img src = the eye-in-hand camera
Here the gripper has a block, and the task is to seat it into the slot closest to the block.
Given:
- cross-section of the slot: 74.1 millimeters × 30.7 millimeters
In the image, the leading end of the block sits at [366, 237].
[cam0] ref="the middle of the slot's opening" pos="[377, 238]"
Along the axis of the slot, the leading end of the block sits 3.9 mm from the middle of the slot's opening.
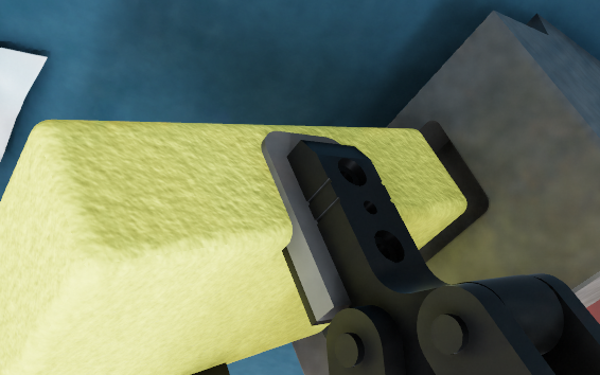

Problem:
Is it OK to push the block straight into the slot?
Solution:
Not yet. Swing the block's rear end 6 deg toward the top of the picture and 3 deg to the far side, pivoting on its leading end. Then slide it straight in.
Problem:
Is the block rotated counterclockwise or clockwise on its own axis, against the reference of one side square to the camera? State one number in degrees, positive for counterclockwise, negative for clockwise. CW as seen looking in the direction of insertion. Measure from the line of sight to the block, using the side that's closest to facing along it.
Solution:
25
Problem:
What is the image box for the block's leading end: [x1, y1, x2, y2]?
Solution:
[285, 126, 473, 332]
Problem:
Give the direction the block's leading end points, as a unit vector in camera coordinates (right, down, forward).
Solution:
[0.67, -0.03, 0.74]
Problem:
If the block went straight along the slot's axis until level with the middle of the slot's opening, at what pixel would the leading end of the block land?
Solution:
[375, 237]
